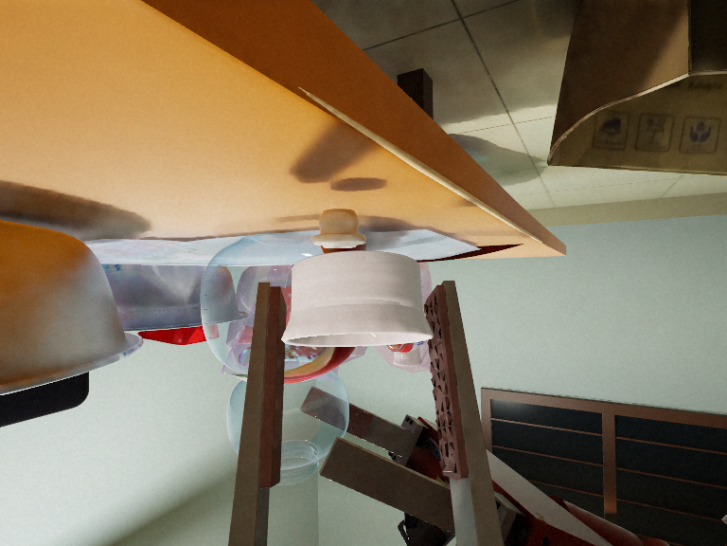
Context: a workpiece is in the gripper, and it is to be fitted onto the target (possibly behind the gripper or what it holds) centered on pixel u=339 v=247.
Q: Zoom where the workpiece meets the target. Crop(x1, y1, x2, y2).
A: crop(260, 230, 460, 430)
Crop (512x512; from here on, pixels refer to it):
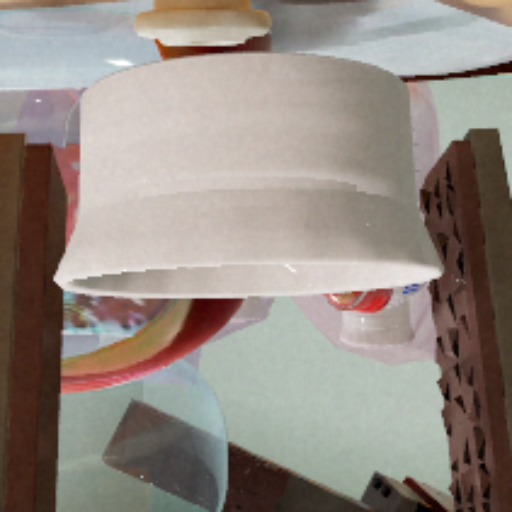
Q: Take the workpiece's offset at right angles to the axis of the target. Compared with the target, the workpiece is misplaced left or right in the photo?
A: Right
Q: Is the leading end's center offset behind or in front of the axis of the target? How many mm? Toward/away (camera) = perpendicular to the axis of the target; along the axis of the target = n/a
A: Unclear from this view: probably between 8.0 mm in front and 9.0 mm behind. I'd look again from closer, or from another side.
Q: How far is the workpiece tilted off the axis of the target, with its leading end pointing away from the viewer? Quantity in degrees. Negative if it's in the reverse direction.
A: +14
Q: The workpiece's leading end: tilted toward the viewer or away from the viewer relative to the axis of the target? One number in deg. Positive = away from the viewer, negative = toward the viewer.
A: +14
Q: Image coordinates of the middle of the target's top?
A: [202, 43]
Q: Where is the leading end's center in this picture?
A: [245, 100]
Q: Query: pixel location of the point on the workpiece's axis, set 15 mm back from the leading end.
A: [248, 216]
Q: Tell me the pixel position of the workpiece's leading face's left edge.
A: [82, 103]
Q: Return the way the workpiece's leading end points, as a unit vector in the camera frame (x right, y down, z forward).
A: [-0.03, -0.97, 0.25]
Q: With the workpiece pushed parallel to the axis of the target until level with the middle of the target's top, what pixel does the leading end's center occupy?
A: [244, 43]
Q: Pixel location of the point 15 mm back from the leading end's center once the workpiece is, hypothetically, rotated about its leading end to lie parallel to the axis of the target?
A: [247, 217]
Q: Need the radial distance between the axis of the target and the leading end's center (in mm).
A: 5.6
